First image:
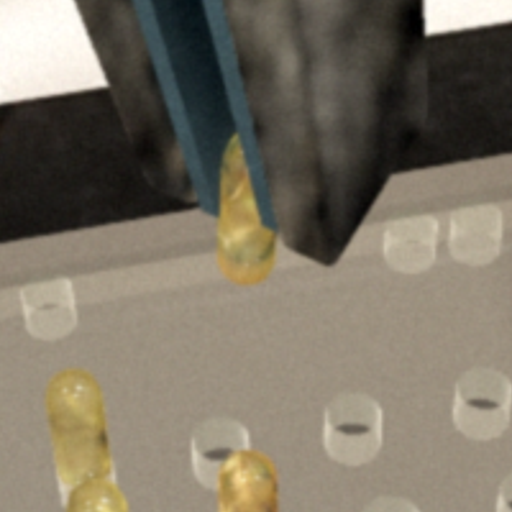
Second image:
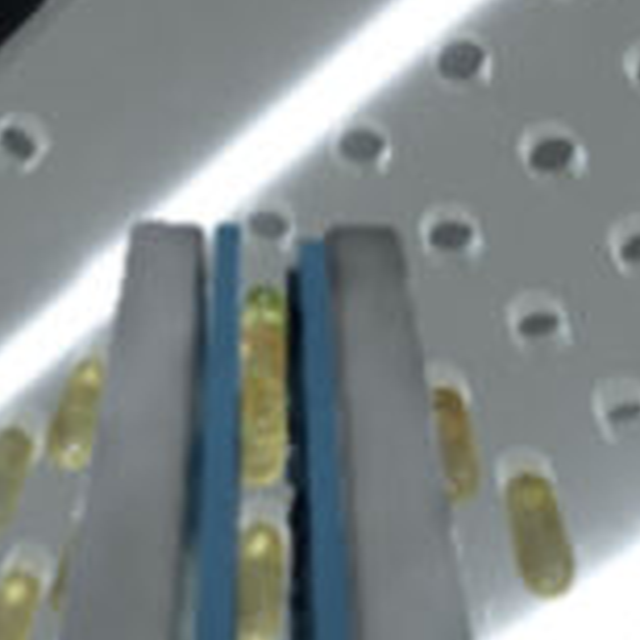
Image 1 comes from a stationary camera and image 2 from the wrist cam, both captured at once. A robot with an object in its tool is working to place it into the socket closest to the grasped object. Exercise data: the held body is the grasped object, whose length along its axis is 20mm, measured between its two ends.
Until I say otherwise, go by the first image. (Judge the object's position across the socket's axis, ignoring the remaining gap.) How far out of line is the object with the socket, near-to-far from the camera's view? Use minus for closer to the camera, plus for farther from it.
+2.7 mm

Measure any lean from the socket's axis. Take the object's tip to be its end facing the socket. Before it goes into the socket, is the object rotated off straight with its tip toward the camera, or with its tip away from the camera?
It's rotated with its tip away from the camera.

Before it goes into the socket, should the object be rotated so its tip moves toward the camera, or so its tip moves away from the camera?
It should be rotated so its tip moves toward the camera.

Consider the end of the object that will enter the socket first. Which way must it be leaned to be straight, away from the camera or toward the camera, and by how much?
Toward the camera, 3°

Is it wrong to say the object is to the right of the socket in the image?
No

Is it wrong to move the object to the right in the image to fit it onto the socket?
Yes

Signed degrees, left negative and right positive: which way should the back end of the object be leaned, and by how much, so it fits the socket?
-3°

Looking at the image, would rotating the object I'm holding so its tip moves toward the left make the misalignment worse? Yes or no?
Yes
